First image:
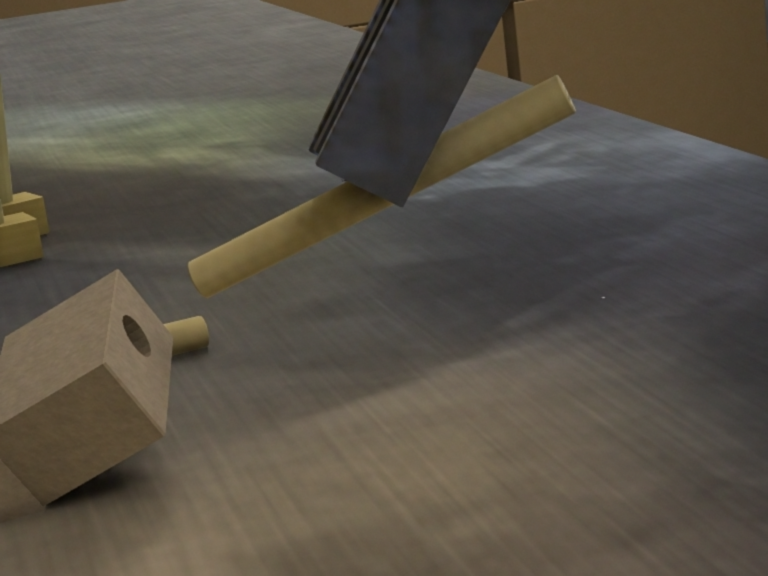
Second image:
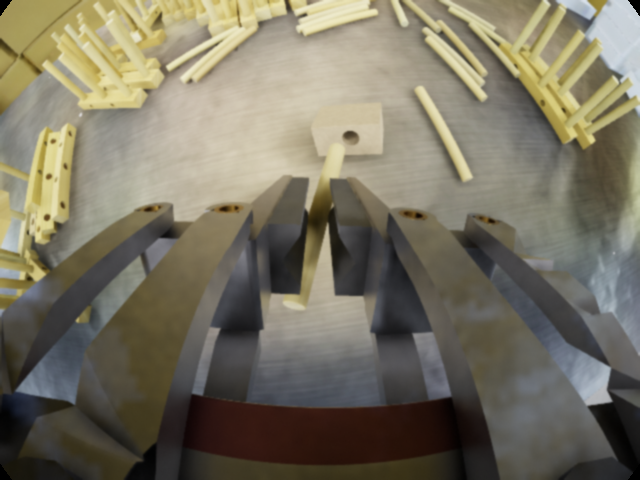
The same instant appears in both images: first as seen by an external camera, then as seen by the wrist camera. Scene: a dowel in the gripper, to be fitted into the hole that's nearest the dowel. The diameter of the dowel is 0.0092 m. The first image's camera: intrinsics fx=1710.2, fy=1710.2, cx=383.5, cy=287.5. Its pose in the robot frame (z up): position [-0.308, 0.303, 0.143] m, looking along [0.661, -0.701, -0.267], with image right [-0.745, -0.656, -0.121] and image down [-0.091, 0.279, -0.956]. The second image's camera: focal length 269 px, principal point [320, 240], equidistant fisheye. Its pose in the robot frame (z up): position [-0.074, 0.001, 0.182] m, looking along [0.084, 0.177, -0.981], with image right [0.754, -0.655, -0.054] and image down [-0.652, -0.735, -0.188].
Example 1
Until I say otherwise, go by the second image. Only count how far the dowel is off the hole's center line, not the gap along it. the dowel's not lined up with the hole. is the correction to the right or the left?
to the right
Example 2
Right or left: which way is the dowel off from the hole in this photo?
It's off to the left.
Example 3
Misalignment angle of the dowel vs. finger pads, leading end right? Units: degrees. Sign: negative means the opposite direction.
11
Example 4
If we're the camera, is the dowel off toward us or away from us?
toward us
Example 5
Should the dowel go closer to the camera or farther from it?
Farther
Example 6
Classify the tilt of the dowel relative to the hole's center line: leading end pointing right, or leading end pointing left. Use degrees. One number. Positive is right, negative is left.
0
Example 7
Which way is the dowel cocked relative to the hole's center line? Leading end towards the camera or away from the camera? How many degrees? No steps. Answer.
Towards, 4°
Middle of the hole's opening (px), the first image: [136, 335]
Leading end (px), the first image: [197, 280]
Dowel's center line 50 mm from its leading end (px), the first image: [391, 182]
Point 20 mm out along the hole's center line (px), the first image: [207, 293]
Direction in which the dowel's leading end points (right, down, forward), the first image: [-0.88, 0.43, 0.19]
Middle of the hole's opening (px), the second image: [350, 138]
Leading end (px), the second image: [337, 149]
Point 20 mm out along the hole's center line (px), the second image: [346, 155]
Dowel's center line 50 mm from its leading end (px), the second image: [318, 216]
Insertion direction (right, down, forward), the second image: [0.20, -0.80, 0.57]
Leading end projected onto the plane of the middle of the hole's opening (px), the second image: [342, 130]
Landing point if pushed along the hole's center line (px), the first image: [120, 326]
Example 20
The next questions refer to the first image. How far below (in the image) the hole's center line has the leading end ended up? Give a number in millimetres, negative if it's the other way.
-3.8
